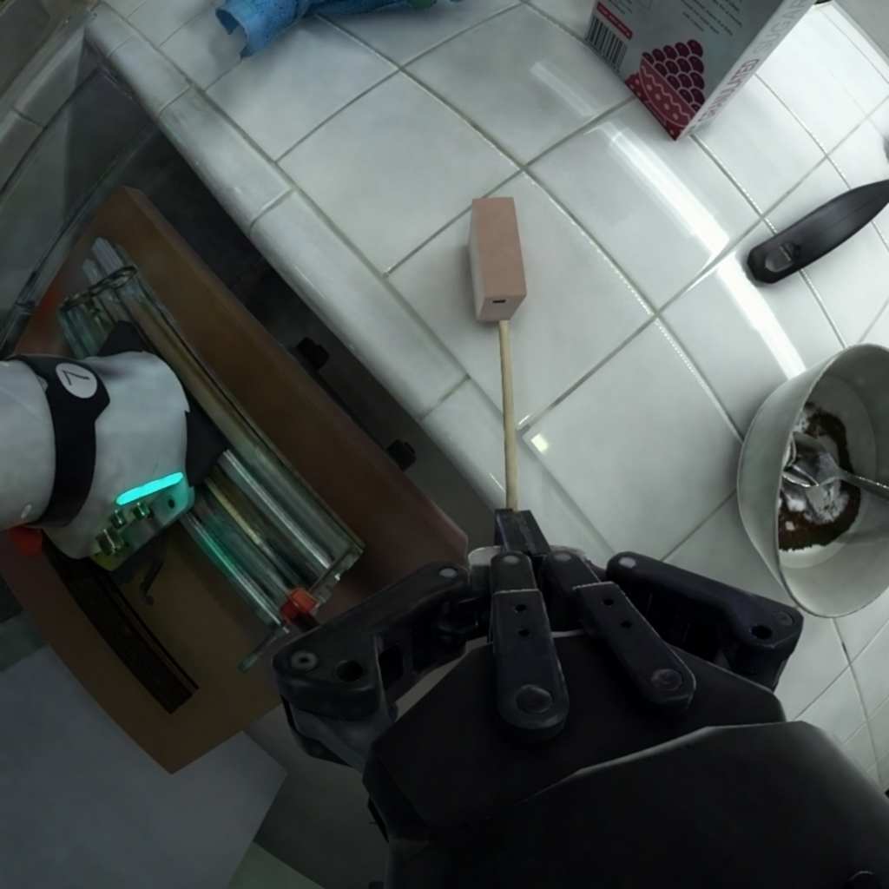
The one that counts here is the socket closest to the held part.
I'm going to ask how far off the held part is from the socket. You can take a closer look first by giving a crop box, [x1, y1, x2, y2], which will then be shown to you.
[430, 290, 540, 400]
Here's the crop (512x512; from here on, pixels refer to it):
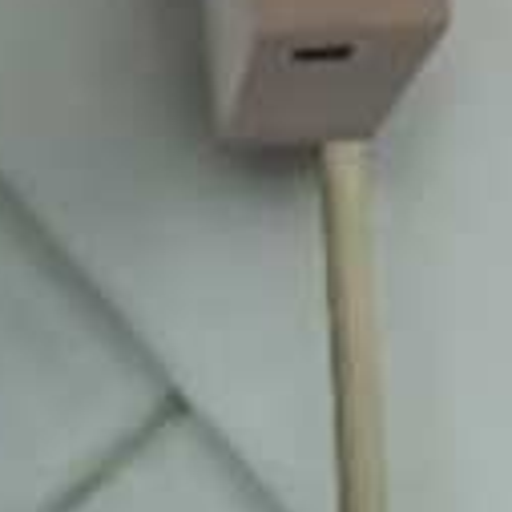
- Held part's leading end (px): (341, 150)
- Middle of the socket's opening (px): (323, 53)
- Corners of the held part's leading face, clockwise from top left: (320, 142), (363, 141), (361, 158), (319, 160)
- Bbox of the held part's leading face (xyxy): [319, 141, 363, 160]
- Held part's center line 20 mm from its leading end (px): (354, 357)
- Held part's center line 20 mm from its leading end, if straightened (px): (364, 369)
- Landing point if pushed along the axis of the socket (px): (330, 53)
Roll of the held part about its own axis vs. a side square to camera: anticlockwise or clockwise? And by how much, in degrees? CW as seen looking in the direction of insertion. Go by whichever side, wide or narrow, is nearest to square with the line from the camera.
Hard to tell from this view: probably between 14° clockwise and 28° anticlockwise. I'd look again from closer, or from another side.
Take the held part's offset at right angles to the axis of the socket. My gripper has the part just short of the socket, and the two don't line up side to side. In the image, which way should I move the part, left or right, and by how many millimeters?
Left, 0.6 mm
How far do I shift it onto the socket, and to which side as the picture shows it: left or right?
0.6 mm to the left
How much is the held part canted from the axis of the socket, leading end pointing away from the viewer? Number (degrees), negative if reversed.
15
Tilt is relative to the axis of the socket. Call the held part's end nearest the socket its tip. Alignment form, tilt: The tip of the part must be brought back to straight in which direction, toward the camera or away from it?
The tip must be brought back 15° toward the camera.
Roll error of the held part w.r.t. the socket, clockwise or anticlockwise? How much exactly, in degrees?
Can't tell exactly from this view: somewhere between 30° clockwise and 13° anticlockwise. A closer look or another angle would help.
